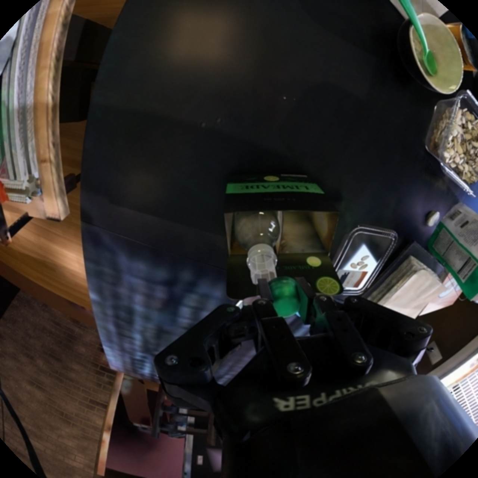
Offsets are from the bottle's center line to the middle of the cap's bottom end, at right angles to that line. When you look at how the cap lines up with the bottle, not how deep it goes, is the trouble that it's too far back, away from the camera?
Yes
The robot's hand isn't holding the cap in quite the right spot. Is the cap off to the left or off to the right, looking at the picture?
It's off to the right.
